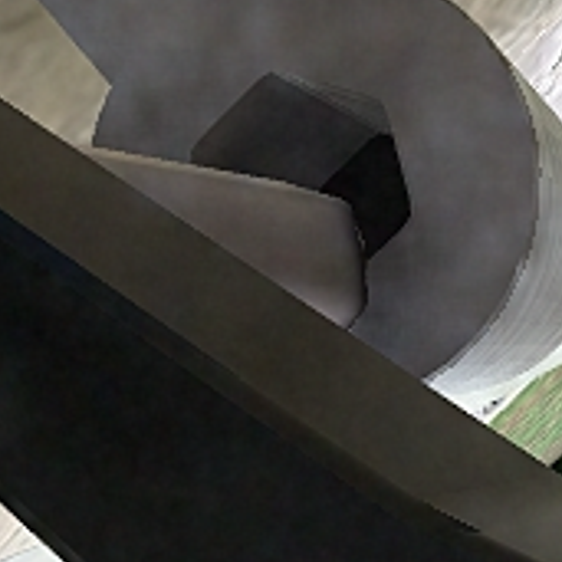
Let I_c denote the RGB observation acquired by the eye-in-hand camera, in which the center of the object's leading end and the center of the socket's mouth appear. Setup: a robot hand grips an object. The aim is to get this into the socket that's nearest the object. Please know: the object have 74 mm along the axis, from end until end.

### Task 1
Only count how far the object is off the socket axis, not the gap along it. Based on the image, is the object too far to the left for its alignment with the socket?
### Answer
No
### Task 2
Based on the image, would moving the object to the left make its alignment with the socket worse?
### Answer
No
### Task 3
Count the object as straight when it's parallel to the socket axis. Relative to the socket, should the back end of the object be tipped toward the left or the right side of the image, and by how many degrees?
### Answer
Toward the right side, 23 degrees
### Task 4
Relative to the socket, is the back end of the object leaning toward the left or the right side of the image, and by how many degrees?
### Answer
Toward the left side, 23 degrees
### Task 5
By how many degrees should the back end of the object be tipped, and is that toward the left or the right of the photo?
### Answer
23°, toward the right.
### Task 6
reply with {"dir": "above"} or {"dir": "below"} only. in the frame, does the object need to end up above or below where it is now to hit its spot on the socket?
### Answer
{"dir": "above"}
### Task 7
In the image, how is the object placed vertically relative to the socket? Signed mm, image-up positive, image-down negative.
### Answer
-5.6 mm
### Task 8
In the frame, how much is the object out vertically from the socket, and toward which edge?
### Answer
5.6 mm, toward the bottom edge
